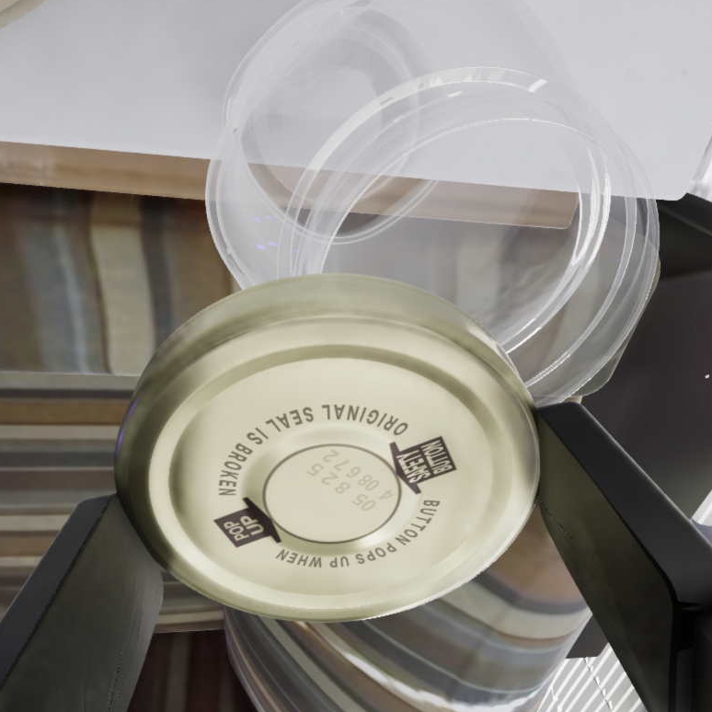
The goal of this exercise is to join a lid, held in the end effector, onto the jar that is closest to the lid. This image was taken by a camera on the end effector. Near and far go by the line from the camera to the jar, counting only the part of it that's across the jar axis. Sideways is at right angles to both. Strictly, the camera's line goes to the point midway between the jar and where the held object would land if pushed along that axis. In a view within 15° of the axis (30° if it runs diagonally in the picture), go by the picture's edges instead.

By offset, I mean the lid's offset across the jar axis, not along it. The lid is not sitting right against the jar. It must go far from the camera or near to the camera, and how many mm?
Near to the camera, by 13.8 mm.
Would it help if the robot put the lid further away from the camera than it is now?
No
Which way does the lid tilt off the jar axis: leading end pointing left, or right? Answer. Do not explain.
Right
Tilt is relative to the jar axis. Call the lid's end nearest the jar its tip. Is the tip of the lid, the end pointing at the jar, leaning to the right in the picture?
Yes
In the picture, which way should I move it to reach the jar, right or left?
right
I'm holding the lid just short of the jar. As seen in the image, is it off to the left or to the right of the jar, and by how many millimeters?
To the left, 32.6 mm
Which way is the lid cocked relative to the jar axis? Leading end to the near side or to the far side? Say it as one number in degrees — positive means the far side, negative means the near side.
2.4
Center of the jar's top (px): [482, 301]
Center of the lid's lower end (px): [329, 455]
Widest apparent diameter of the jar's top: 391 px
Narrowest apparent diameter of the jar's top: 311 px
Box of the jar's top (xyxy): [300, 99, 663, 442]
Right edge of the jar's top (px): [664, 224]
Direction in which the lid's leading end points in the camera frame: [-0.03, -0.54, 0.84]
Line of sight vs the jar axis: 34.2 deg
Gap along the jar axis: 4.5 mm
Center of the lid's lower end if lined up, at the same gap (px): [493, 314]
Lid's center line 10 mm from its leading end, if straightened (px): [338, 499]
